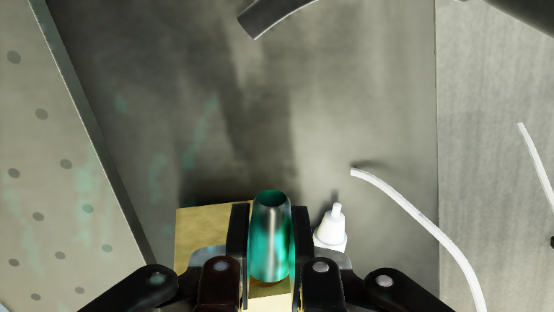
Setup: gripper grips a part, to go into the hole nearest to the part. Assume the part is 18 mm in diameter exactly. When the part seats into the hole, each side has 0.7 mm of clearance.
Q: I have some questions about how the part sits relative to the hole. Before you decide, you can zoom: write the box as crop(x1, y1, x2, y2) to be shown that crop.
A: crop(200, 162, 350, 312)
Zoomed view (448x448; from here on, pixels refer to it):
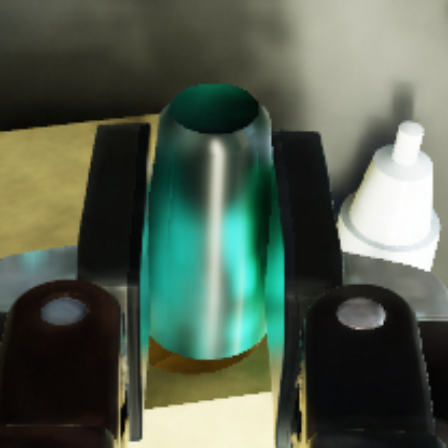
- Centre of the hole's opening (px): (195, 322)
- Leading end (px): (207, 311)
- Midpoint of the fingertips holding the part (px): (209, 192)
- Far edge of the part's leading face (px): (205, 266)
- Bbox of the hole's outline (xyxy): [124, 274, 266, 374]
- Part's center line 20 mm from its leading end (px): (208, 196)
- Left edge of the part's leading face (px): (142, 313)
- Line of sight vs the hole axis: 46°
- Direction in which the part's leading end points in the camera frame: [-0.01, 0.86, 0.51]
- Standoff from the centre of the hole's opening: 1.9 mm
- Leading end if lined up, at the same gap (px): (194, 311)
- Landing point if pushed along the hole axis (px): (208, 321)
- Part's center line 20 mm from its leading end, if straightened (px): (202, 196)
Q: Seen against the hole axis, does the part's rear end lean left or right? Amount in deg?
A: 2° right
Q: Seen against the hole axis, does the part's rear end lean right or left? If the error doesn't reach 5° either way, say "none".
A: none
